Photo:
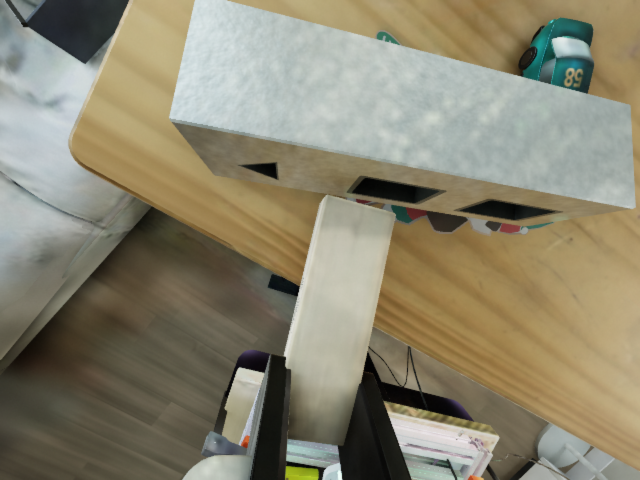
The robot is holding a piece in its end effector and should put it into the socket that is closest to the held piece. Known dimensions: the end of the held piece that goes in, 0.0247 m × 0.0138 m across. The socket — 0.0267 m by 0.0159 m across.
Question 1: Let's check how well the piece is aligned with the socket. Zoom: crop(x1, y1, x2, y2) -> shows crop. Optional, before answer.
crop(210, 90, 600, 480)
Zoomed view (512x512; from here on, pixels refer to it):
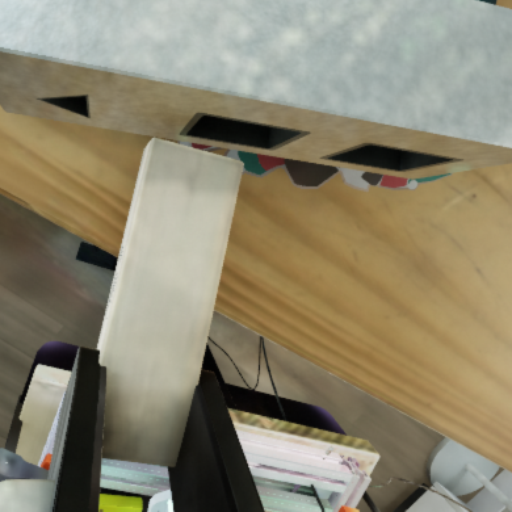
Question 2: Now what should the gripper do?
Tilt the piece's tail end 7 deg to the right, pivoting on its leading end. Move the piece 12.3 mm to the right and 3.7 mm further from the camera. Then guide it straight in.
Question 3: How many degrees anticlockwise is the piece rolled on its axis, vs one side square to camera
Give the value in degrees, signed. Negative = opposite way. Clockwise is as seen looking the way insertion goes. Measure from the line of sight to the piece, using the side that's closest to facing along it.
-15
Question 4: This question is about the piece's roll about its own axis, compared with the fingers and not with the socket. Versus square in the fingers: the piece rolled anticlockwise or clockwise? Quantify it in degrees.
Anticlockwise, 2 deg
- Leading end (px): [191, 154]
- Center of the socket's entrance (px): [239, 133]
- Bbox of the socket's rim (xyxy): [185, 114, 302, 148]
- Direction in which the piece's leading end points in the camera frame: [0.23, -0.97, 0.08]
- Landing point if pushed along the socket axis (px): [194, 127]
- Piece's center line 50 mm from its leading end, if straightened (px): [171, 346]
